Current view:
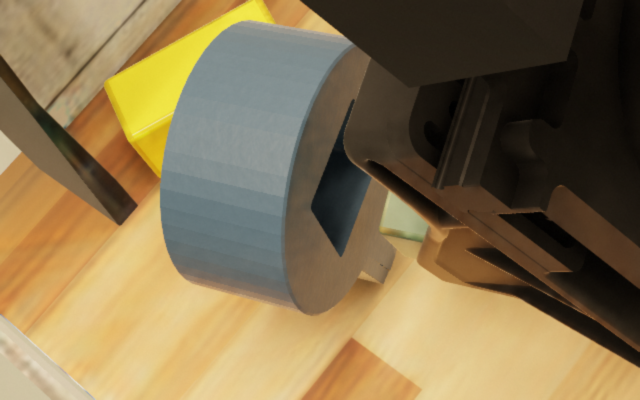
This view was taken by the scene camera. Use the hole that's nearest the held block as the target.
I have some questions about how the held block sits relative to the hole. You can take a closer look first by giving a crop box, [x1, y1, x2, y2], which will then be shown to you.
[200, 20, 470, 290]
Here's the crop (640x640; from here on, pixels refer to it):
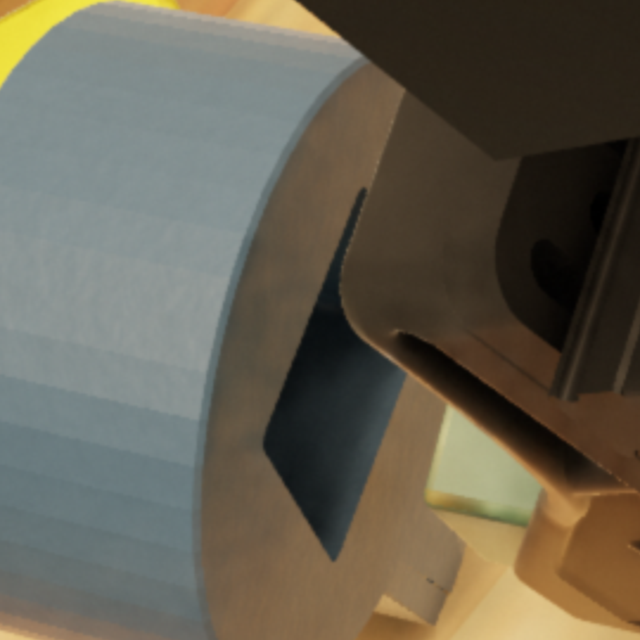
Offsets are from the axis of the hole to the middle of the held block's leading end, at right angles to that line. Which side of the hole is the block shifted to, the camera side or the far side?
The camera side, 2 mm.
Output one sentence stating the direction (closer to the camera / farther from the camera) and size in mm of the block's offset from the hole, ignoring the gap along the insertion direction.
The block is 2 mm closer to the camera.
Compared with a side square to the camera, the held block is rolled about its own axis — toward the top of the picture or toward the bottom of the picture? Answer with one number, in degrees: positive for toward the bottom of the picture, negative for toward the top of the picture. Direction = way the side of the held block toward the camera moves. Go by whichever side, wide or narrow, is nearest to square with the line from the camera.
-12
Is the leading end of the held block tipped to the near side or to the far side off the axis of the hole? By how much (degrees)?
near side, 2 degrees
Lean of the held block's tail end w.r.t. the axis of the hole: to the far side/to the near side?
far side
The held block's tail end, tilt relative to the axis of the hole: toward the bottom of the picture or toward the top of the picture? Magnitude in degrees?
up, 1 degree
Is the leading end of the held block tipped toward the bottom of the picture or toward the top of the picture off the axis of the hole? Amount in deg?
down, 1 degree
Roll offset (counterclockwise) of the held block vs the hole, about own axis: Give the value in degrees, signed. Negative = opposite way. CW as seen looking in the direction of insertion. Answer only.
11
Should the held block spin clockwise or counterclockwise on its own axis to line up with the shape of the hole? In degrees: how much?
clockwise, 11 degrees
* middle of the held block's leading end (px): x=482, y=405
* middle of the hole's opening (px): x=348, y=378
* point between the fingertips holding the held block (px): x=582, y=467
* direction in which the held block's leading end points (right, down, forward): [-0.92, -0.19, 0.34]
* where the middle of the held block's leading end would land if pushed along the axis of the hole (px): x=343, y=374
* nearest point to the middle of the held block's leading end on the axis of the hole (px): x=487, y=409
